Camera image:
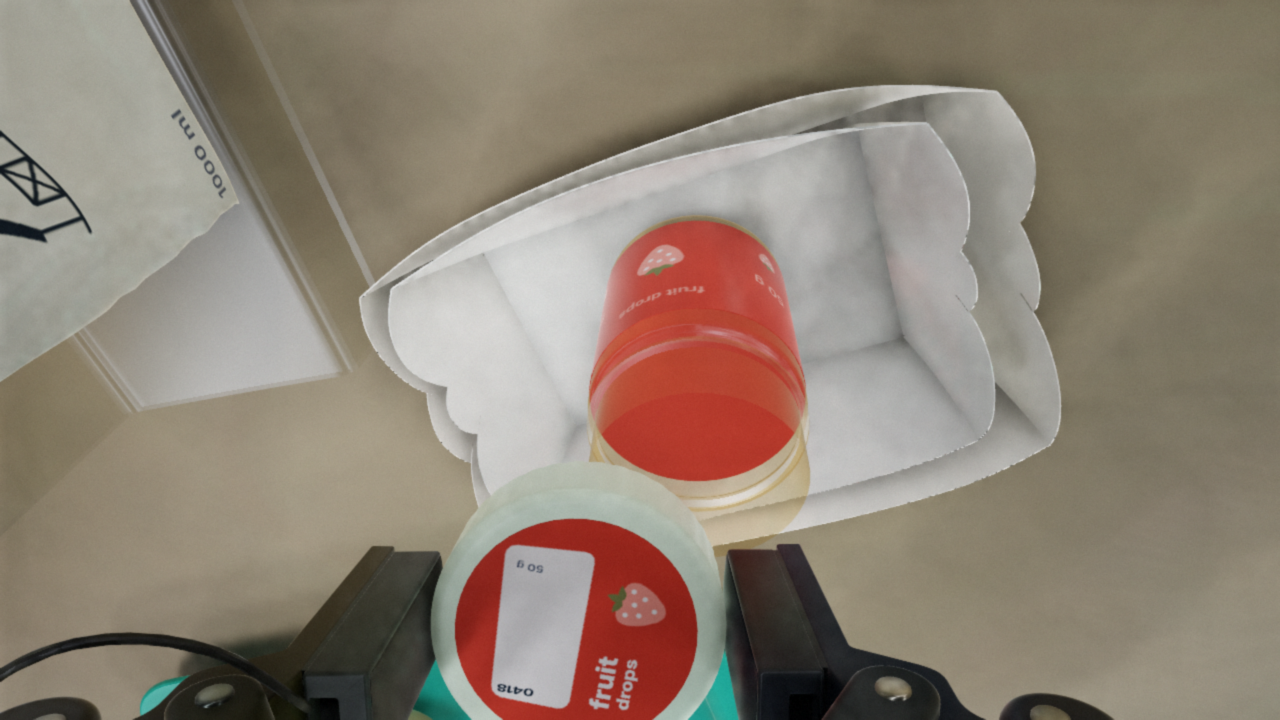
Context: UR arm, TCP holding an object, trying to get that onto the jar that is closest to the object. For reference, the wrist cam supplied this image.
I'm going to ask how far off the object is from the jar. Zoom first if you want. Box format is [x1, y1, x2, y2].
[250, 110, 860, 720]
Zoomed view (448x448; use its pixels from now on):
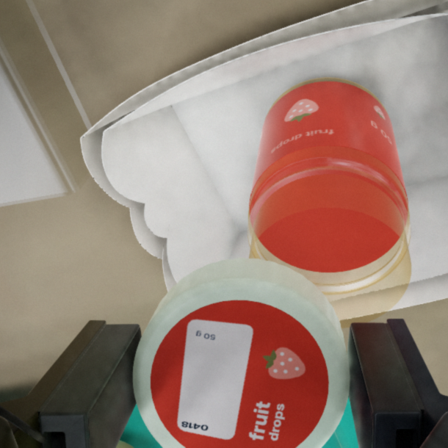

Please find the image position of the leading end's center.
(245, 352)

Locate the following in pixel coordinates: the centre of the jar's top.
(328, 273)

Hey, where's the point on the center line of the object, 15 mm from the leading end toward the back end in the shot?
(241, 379)

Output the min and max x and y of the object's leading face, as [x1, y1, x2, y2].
[146, 257, 344, 441]

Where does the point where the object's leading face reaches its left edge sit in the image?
(146, 347)

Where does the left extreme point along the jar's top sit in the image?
(246, 268)

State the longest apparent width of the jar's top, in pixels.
164 px

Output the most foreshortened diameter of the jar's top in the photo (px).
121 px

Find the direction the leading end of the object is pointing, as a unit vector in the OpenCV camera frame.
[0.00, -0.17, 0.98]

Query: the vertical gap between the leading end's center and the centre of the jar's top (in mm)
18 mm

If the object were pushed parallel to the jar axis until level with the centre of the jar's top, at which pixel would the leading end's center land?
(251, 305)

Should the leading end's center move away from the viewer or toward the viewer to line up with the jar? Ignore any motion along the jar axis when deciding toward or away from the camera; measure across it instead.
Toward

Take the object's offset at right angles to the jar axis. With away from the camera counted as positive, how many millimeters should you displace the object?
-15 mm

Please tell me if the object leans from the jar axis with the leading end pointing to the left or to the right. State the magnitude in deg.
Left, 1 degree

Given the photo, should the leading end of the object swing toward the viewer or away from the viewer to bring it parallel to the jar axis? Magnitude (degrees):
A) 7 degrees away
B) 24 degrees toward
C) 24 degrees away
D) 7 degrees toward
B

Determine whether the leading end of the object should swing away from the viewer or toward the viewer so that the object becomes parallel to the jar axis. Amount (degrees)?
Toward, 24 degrees
